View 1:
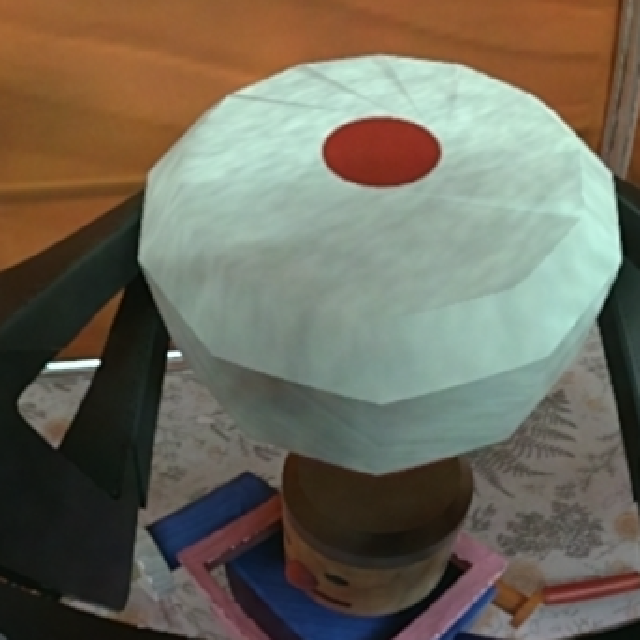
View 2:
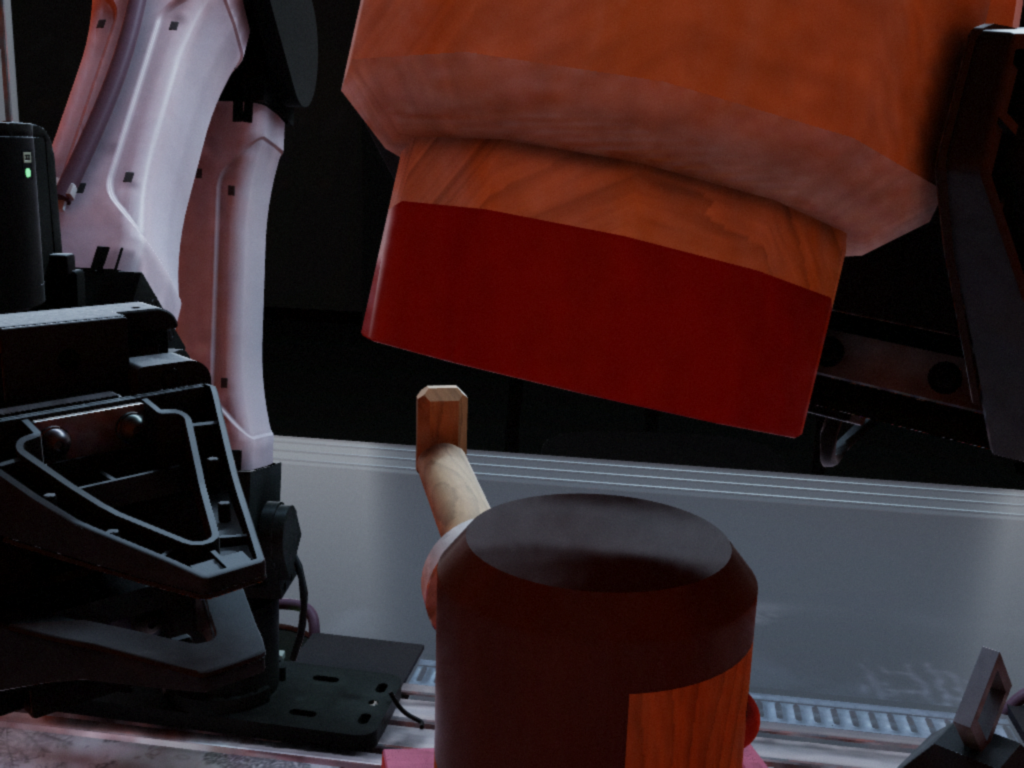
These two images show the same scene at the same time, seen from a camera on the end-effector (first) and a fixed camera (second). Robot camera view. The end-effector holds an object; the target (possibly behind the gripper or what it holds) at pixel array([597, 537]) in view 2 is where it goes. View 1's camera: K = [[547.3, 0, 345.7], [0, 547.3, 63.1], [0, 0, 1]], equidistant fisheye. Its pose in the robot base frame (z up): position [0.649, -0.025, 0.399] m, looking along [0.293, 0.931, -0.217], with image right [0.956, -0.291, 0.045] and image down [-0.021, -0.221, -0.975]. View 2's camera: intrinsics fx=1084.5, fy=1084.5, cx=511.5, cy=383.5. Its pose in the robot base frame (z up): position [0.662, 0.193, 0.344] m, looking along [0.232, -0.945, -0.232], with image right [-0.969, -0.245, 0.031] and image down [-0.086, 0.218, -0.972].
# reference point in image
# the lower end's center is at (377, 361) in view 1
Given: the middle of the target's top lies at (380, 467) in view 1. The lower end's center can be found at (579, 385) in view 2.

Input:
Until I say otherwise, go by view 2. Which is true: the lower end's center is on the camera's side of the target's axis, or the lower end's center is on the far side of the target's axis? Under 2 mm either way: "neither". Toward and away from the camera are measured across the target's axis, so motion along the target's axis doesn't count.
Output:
camera's side

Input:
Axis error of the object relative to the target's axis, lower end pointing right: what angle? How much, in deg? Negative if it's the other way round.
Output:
-10

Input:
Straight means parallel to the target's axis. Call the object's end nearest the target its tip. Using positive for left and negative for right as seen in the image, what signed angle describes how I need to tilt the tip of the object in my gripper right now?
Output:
-10°

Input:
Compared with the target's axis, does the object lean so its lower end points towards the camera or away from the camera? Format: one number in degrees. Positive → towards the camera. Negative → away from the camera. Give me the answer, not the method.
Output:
12

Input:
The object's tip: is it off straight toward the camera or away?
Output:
Toward, by 12°.

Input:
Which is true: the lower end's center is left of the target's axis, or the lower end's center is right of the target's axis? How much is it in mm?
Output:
left, 3.5 mm

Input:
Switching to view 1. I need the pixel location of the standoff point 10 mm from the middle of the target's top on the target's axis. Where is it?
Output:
(383, 442)

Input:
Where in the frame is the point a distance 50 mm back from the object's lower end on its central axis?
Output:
(380, 198)

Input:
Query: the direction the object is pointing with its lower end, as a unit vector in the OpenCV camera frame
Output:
[0.03, 0.89, 0.46]

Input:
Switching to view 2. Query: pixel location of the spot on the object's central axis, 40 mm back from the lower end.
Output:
(650, 78)

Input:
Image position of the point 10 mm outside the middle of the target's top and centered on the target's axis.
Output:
(601, 471)

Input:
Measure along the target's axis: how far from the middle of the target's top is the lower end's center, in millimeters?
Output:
25.1 mm

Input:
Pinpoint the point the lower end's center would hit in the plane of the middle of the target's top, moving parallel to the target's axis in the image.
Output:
(571, 568)

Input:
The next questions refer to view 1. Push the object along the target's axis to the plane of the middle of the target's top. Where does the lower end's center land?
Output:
(369, 429)

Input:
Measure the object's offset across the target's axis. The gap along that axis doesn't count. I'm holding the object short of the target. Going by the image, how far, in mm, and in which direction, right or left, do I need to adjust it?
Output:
3.8 mm, right

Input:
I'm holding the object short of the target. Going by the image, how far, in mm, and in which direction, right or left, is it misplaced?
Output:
3.8 mm, left
